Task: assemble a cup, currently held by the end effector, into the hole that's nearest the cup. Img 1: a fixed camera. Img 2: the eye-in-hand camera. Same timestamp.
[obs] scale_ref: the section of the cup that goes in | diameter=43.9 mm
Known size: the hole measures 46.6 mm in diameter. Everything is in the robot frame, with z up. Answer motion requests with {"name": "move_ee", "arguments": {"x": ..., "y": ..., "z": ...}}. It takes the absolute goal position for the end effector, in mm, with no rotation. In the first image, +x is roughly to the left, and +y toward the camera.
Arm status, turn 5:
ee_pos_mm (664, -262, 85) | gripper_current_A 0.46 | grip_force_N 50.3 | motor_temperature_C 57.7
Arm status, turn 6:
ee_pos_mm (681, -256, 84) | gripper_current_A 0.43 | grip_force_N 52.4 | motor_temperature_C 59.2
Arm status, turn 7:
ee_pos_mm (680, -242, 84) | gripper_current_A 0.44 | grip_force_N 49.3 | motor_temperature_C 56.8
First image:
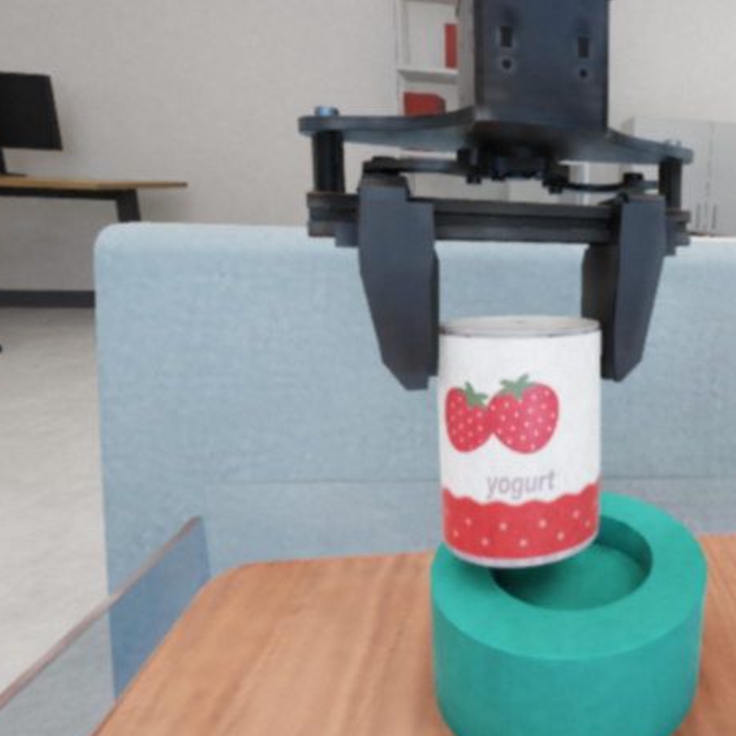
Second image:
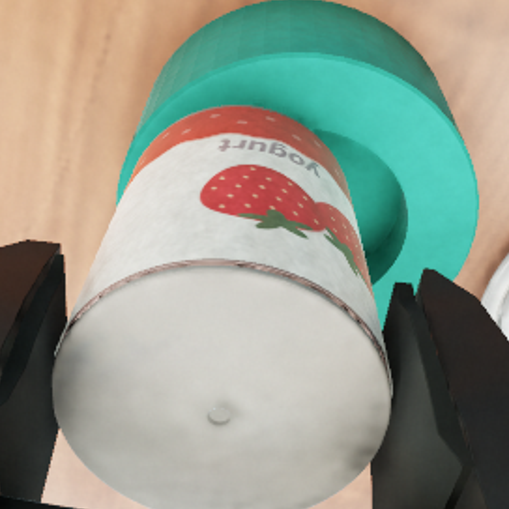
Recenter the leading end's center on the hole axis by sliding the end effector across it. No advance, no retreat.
{"name": "move_ee", "arguments": {"x": 666, "y": -240, "z": 84}}
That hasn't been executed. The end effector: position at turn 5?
(664, -262, 85)
